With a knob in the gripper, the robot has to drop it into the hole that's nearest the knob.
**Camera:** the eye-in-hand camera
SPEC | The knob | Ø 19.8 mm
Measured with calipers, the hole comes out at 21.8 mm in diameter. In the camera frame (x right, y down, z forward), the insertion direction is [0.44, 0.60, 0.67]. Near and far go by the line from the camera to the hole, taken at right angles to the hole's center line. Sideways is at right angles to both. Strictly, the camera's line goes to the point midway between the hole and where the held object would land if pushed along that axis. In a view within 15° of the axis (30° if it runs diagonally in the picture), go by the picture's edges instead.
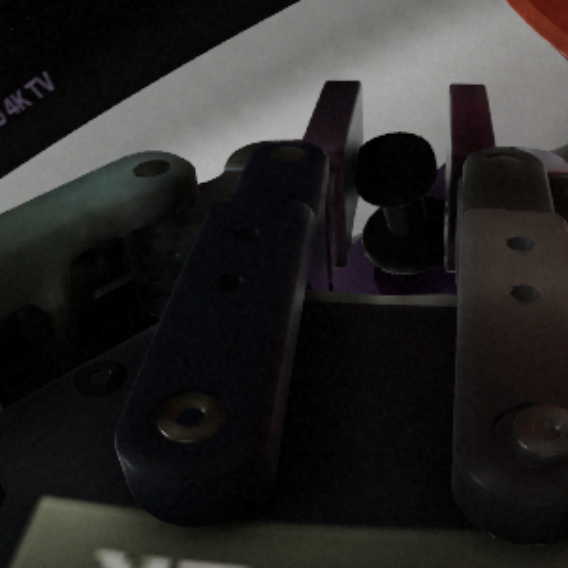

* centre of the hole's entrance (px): [420, 258]
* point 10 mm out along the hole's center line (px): [398, 229]
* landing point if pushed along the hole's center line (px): [421, 251]
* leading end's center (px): [412, 238]
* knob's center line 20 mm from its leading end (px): [393, 166]
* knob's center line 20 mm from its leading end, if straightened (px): [364, 176]

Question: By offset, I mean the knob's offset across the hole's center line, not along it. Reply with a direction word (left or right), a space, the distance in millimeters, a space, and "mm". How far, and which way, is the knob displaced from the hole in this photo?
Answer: right 1.1 mm

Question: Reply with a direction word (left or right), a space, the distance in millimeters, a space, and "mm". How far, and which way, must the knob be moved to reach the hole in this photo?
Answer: left 1.1 mm
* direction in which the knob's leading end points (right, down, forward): [0.17, 0.69, 0.70]

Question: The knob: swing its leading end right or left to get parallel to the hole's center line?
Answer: right
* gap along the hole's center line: 4.5 mm
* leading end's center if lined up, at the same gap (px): [410, 245]
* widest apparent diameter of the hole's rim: 106 px
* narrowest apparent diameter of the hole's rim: 74 px
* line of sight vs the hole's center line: 45°
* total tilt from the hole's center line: 16°
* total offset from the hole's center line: 1.7 mm
